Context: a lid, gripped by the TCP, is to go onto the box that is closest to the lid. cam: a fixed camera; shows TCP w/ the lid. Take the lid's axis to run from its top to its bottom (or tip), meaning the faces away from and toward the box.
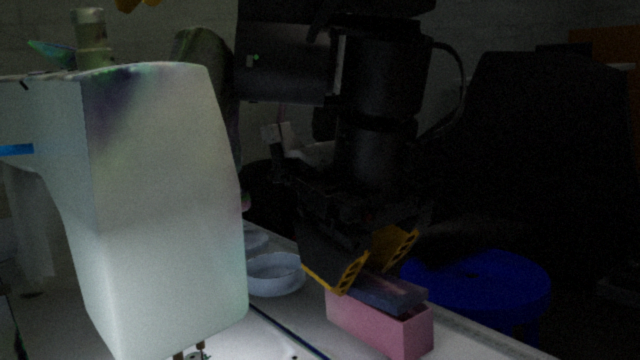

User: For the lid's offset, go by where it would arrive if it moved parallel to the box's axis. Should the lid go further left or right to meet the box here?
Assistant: right

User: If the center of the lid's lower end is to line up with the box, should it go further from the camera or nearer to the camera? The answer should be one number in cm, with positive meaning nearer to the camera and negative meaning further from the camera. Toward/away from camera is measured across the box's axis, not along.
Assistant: +0.1

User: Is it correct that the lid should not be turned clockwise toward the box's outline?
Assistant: No
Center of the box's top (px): [374, 294]
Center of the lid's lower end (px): [366, 287]
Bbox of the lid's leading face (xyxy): [310, 264, 429, 316]
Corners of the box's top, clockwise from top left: [323, 282], [352, 270], [434, 308], [402, 324]
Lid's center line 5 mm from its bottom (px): [365, 282]
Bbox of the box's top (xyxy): [323, 270, 434, 324]
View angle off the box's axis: 62°
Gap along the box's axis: 0.6 cm
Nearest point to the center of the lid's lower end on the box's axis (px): [374, 287]
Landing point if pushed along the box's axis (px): [366, 294]
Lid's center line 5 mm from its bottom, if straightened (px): [365, 282]
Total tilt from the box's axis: 1°
